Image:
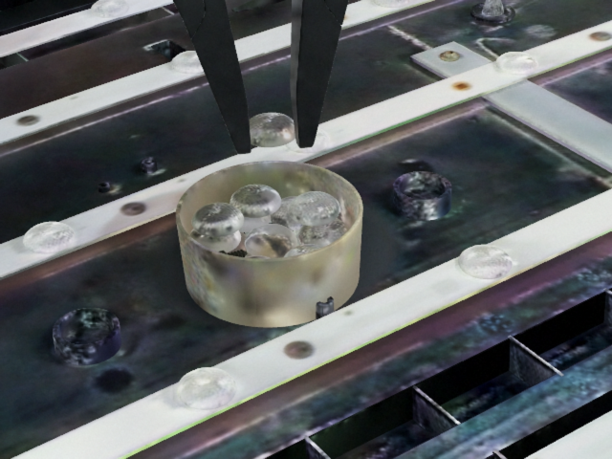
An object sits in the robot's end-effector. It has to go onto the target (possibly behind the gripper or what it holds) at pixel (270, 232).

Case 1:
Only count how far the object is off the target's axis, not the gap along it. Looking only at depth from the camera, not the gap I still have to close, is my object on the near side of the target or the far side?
It's on the near side.
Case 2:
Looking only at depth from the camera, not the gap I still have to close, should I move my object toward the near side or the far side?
Toward the far side.
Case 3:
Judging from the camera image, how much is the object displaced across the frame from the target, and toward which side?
1.3 mm toward the right
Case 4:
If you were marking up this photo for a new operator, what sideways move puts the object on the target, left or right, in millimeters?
Left, 1.3 mm
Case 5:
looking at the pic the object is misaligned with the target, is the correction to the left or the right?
to the left
